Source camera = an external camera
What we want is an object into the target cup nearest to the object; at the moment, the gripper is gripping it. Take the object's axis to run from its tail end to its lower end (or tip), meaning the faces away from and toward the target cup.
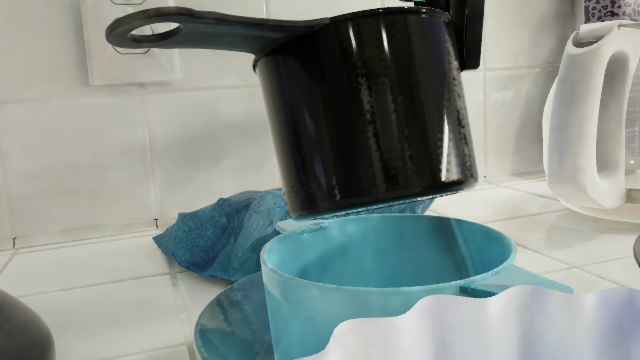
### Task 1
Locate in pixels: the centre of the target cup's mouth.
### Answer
(384, 244)

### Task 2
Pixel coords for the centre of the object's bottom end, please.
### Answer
(383, 206)

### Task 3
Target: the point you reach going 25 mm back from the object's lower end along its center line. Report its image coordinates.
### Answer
(371, 140)

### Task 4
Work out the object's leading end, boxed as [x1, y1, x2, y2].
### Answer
[292, 189, 478, 223]

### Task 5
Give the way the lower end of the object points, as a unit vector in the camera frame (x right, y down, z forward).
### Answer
[0.18, 0.98, -0.08]

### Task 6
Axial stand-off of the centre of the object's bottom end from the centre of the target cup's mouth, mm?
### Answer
14.8 mm

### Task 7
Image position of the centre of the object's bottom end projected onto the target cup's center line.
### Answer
(382, 206)

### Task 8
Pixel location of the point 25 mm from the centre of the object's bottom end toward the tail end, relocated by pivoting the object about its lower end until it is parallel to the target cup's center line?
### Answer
(380, 139)

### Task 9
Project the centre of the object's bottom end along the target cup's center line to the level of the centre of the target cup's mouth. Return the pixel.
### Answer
(385, 245)

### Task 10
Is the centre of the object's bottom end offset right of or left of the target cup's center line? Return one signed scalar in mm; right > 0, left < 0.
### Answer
0.3

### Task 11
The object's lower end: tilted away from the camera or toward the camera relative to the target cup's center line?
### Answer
toward

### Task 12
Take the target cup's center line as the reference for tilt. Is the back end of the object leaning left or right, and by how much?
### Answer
Left, 8.2°
